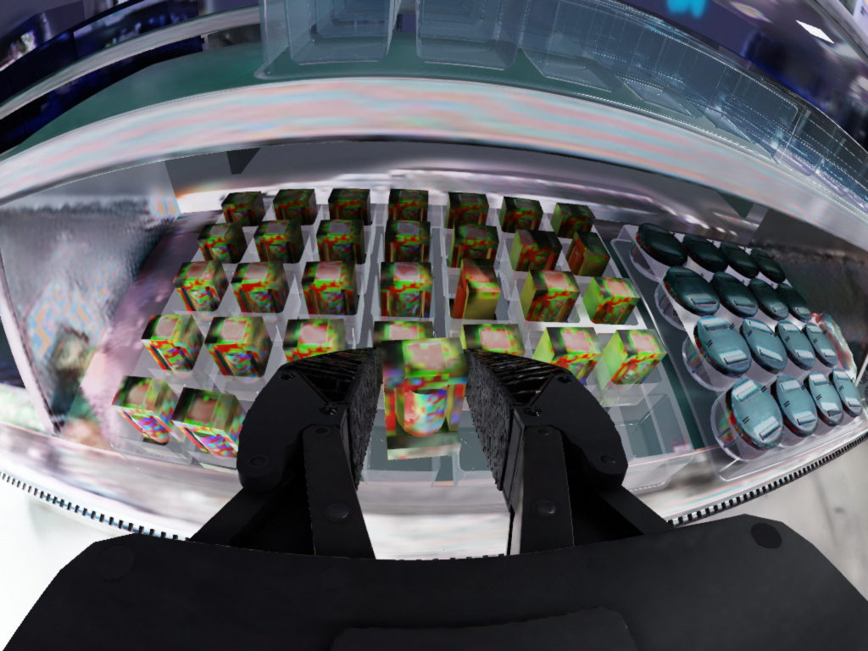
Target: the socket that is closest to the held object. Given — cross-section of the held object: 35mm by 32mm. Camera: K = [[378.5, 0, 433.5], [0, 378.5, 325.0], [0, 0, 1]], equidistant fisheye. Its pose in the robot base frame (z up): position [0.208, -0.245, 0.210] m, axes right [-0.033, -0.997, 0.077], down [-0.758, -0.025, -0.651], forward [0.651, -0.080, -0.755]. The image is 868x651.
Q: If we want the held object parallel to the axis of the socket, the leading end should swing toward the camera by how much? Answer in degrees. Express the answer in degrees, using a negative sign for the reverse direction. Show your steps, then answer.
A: Leading end at (419, 431)
50 mm back along its center line: (423, 359)
If it were straight, that would be at (424, 375)
The difference has a component of 16.9 px away from the camera
At about 2.16 px/mm, that's 16.9 / 2.16 = 7.8 mm
Its tail end leans asin(7.8 / 50) = 9° that way, so its leading end points toward the camera
=> -9
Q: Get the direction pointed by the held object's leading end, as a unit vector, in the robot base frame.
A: [-0.16, -0.01, -0.99]
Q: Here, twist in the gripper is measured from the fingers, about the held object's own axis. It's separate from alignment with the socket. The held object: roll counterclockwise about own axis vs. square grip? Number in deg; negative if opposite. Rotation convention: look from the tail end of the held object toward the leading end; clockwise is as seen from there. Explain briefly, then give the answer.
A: Across its leading end, its midline runs from (392, 433) to (445, 429)
Square in the fingers, that would run from (392, 431) to (445, 431)
So it's rolled about 6° counterclockwise
=> 6
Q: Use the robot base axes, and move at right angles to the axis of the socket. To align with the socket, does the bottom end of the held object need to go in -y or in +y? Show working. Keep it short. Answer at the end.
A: Move right ≈ -9.5 mm, along [-0.05, -1.00, 0.00]
Move away from the camera ≈ 0.4 mm, along [1.00, -0.05, 0.00]
y: -9.5 × -1.0 + 0.4 × -0.05 = 9.5 mm
=> +y
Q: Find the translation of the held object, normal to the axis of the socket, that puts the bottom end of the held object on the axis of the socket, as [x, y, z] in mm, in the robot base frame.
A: [0.8, 9.5, 0.0]
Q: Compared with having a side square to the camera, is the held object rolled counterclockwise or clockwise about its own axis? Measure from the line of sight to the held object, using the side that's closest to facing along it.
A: counterclockwise
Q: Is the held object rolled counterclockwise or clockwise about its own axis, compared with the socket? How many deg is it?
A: 6 degrees counterclockwise
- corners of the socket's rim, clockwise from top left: (361, 396), (439, 398), (441, 471), (355, 469)
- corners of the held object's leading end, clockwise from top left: (390, 408), (440, 404), (450, 456), (394, 460)
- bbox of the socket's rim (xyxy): [355, 396, 441, 471]
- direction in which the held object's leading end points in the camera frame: [-0.06, 0.76, 0.64]
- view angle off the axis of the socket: 24 degrees
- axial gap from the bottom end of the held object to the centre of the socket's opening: 3.8 mm
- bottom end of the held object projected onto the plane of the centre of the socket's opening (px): (418, 434)
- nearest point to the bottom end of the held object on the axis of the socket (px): (399, 429)
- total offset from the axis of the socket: 9.5 mm
